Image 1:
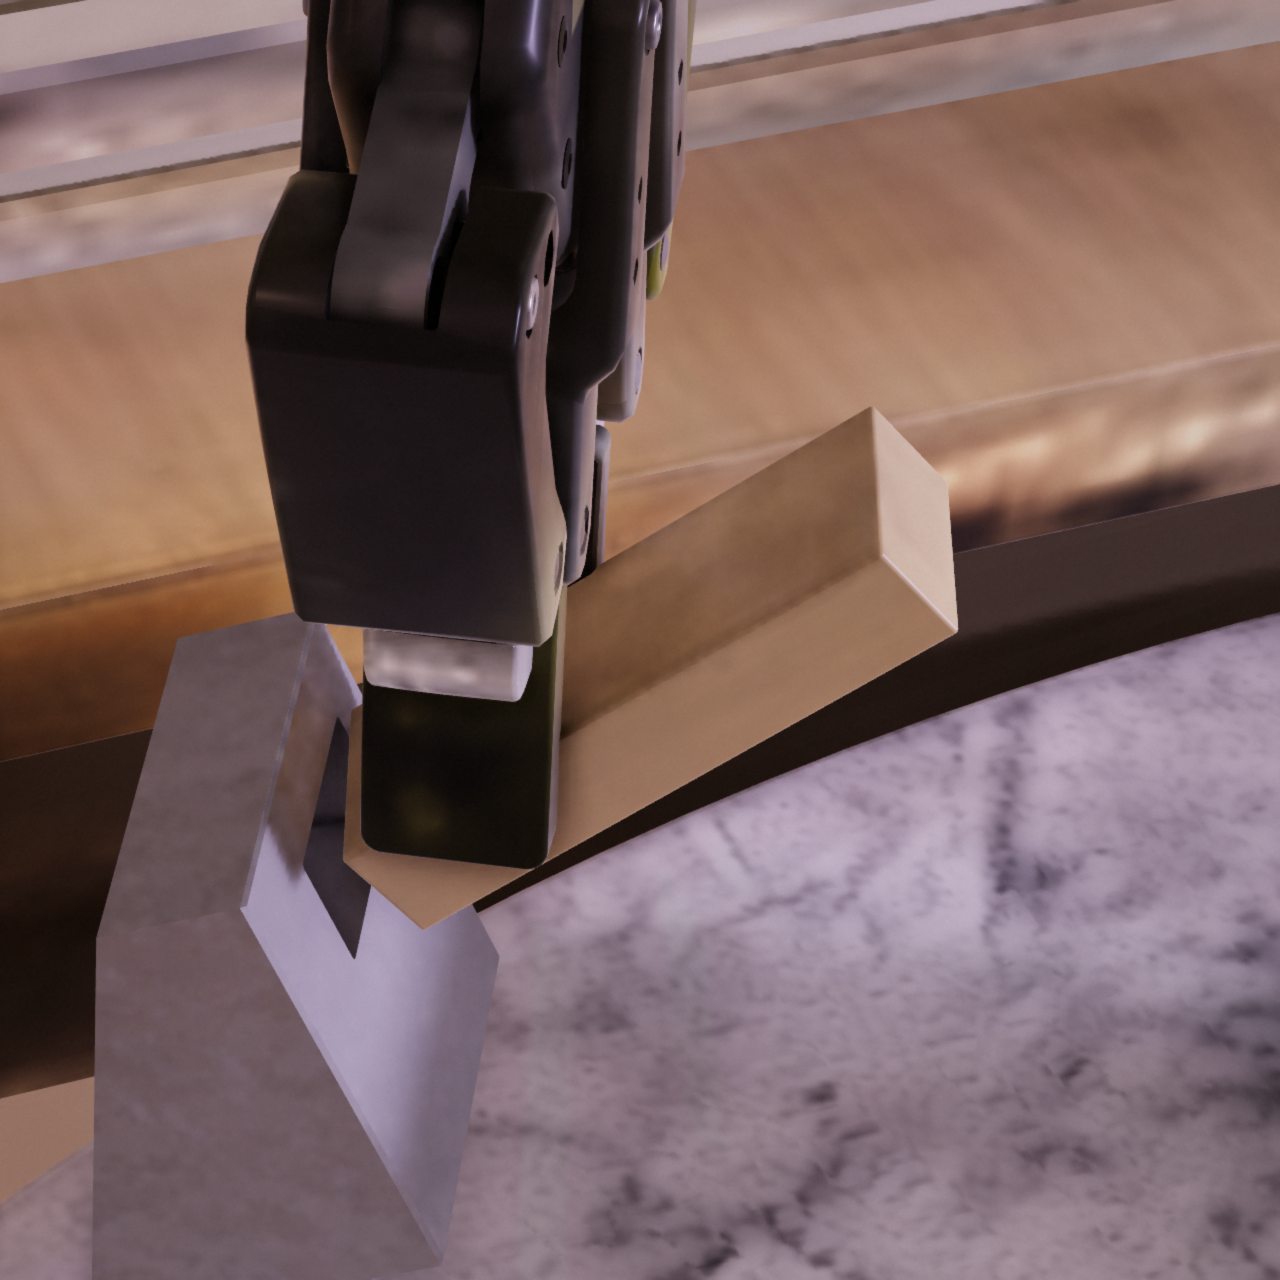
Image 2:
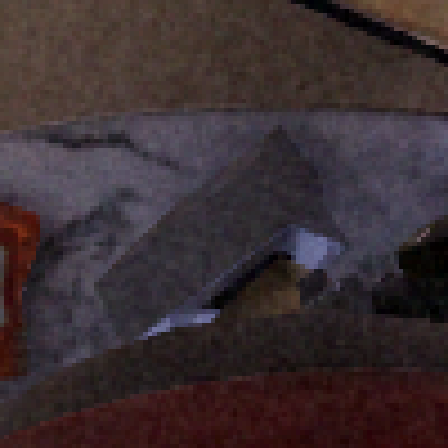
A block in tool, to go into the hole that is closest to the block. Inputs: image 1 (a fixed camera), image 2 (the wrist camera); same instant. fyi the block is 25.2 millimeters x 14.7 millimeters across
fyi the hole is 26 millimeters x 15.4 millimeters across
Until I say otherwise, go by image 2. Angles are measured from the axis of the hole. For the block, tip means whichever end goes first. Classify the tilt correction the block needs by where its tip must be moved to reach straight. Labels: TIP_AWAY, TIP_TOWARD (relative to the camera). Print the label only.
TIP_TOWARD
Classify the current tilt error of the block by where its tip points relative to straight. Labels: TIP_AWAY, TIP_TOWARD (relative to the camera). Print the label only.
TIP_AWAY
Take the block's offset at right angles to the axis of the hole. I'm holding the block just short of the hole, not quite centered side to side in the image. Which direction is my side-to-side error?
Rightward.
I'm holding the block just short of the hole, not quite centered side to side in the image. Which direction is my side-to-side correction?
Leftward.
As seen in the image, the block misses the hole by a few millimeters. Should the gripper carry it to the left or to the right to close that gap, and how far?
To the left, 2 mm
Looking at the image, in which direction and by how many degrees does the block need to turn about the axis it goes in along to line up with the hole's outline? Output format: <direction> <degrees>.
clockwise 5
